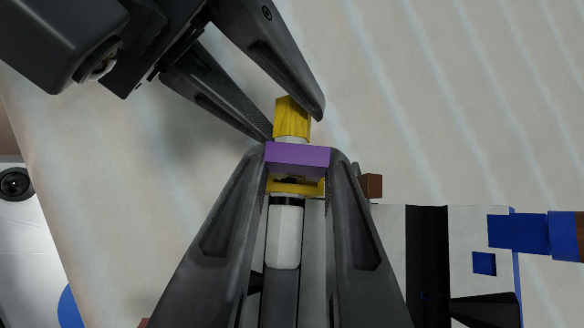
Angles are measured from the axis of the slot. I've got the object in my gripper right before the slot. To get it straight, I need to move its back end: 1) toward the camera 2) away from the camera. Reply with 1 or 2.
2
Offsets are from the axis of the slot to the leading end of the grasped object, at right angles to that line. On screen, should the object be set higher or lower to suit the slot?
lower
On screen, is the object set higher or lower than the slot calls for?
higher
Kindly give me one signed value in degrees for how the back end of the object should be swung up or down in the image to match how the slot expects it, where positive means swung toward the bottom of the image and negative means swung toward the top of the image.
+10°
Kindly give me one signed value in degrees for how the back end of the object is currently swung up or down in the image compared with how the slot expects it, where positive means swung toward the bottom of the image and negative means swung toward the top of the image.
-10°
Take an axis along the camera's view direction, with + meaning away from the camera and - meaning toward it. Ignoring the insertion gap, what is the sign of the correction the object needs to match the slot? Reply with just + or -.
+
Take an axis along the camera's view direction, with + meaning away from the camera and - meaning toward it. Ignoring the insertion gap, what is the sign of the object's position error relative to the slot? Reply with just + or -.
-
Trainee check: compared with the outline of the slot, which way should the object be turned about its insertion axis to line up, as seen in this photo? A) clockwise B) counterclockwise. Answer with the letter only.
B
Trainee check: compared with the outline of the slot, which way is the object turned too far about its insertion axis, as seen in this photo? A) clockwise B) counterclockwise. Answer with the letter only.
A
